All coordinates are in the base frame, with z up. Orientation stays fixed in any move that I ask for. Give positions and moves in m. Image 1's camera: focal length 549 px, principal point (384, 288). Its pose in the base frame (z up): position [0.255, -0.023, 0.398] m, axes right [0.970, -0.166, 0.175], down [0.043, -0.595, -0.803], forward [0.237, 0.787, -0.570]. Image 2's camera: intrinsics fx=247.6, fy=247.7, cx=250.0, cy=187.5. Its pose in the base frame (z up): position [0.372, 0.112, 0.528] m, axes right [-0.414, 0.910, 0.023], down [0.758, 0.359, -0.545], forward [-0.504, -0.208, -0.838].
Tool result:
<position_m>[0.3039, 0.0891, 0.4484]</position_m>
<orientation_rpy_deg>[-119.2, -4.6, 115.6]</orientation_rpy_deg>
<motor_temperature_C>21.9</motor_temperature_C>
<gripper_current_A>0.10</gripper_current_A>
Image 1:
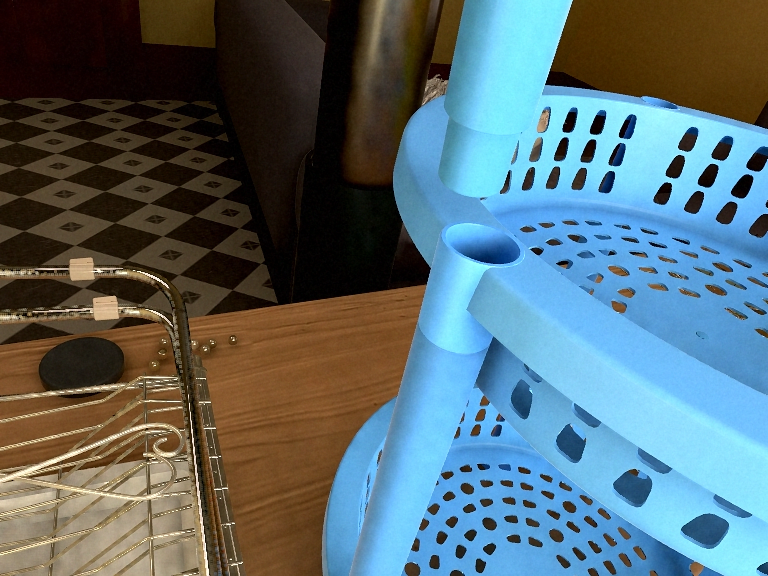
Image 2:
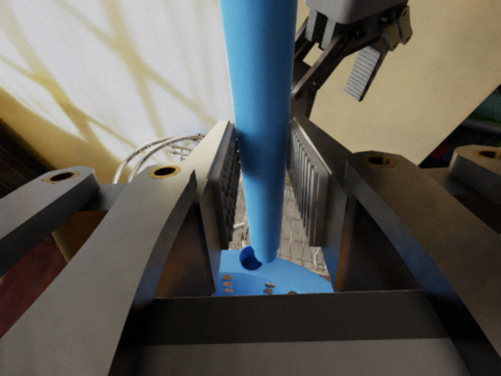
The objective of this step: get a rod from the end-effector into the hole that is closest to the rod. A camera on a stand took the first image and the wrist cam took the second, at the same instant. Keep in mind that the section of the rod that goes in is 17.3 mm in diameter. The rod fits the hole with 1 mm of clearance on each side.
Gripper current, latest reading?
0.10 A
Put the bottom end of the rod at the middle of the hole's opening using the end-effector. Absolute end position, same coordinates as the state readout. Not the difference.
[0.3082, 0.0796, 0.4353]
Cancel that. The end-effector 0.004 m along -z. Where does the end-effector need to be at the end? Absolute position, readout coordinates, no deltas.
[0.3039, 0.0891, 0.4444]
